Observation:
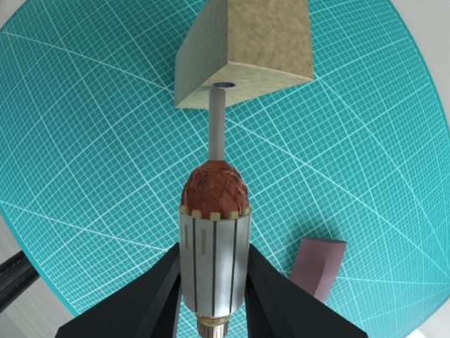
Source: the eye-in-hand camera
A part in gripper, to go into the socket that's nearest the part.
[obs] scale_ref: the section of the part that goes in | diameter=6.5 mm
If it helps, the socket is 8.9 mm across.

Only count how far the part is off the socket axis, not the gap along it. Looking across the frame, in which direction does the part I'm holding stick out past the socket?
To the left.

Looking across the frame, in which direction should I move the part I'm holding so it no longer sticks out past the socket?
To the right.

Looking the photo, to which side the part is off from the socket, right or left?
Left

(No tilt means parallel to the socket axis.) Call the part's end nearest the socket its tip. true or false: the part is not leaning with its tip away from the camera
true

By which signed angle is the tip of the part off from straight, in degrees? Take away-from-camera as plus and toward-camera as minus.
-2.8°
